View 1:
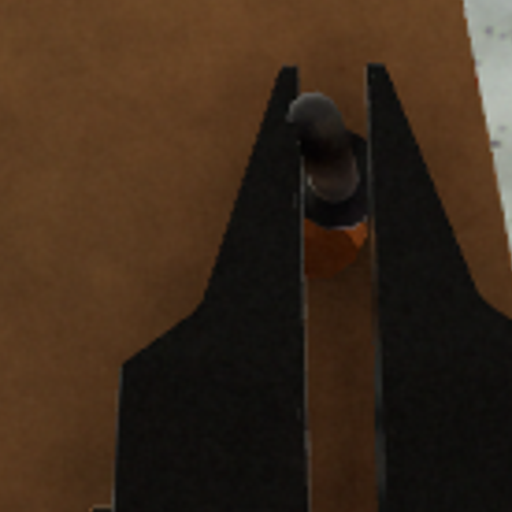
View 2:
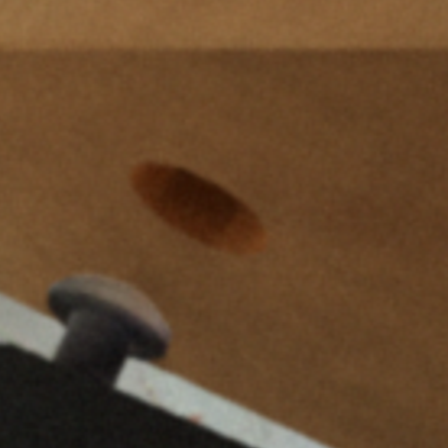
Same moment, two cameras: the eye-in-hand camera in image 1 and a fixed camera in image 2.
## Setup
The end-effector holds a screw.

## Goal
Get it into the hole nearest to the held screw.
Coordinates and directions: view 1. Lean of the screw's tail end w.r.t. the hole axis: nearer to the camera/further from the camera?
nearer

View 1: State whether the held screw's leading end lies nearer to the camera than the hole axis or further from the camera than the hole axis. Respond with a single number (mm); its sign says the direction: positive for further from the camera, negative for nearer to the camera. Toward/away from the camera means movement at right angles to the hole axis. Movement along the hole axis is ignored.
-2

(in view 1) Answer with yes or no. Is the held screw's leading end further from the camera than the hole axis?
no
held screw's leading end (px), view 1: (335, 183)
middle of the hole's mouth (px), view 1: (308, 223)
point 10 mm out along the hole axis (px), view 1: (304, 178)
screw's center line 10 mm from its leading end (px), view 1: (332, 155)
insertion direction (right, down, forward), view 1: [0.04, 0.59, 0.81]
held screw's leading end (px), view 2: (115, 298)
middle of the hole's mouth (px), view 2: (194, 208)
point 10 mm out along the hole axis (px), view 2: (128, 292)
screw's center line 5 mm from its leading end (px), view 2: (91, 349)
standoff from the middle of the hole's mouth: 12 mm
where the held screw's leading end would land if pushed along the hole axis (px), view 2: (199, 191)
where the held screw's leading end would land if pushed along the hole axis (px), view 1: (338, 239)
